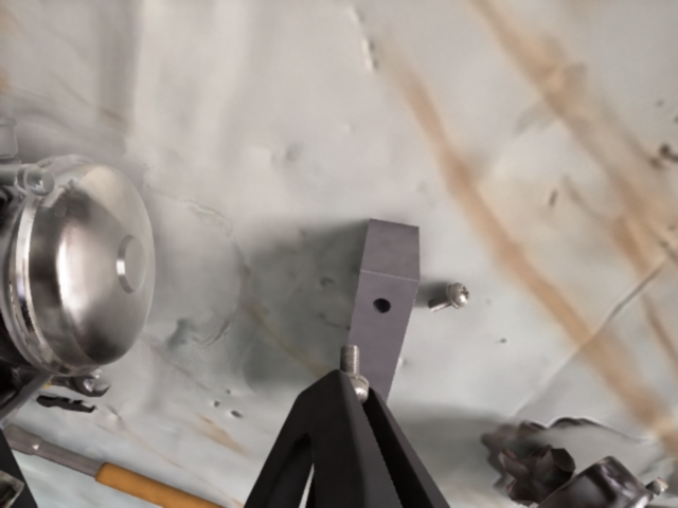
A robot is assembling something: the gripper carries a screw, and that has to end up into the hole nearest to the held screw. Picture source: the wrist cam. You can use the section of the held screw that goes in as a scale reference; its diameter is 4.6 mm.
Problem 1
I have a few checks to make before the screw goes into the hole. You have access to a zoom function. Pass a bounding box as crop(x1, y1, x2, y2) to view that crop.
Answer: crop(260, 230, 420, 390)
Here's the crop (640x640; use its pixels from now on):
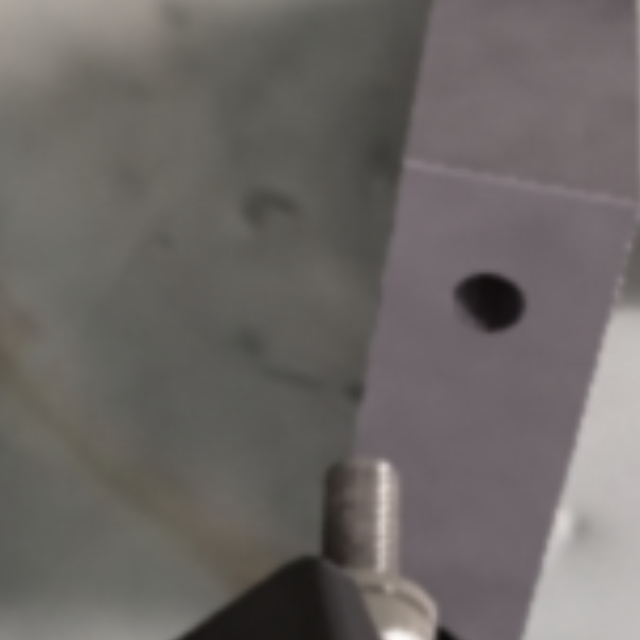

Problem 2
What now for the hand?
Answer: Swing the screw's tail end 6° left and 7° closer to the camera, pivoting on its leading end. Shift the screw 7 mm right and 1 mm farther from the camera. Then push it straight in.

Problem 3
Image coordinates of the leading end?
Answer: [361, 475]

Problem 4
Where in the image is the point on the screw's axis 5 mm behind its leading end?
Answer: [360, 542]

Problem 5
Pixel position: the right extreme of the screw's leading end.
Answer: [399, 478]

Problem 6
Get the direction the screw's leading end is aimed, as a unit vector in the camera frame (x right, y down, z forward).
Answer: [0.04, -0.63, 0.77]

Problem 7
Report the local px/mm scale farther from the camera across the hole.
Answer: 10.9

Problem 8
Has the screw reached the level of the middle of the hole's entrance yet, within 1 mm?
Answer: No

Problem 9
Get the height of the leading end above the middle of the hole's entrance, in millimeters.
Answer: 21 mm

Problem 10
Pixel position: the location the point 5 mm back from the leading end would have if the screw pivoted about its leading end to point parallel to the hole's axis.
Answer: [351, 534]
